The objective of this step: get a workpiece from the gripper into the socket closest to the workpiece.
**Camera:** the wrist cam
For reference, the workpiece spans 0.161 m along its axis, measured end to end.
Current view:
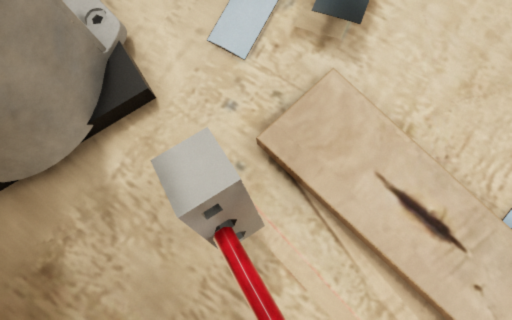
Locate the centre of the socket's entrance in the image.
[225, 226]
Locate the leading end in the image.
[221, 231]
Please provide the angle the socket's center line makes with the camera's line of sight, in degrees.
68°
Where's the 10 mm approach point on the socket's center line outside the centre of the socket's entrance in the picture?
[236, 245]
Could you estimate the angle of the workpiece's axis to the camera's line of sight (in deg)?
69°
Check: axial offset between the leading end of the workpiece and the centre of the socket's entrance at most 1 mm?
Yes
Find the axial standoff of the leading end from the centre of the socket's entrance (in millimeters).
0 mm
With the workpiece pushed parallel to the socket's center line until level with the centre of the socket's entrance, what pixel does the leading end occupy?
[221, 230]
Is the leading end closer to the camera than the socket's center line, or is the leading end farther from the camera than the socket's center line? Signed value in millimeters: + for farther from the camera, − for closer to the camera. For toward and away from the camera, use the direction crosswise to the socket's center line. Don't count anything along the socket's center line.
2
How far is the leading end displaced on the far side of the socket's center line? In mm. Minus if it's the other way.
2
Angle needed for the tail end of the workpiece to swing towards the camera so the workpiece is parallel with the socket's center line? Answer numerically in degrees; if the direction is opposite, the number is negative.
1
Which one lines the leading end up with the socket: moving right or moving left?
Right
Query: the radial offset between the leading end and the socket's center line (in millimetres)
3 mm
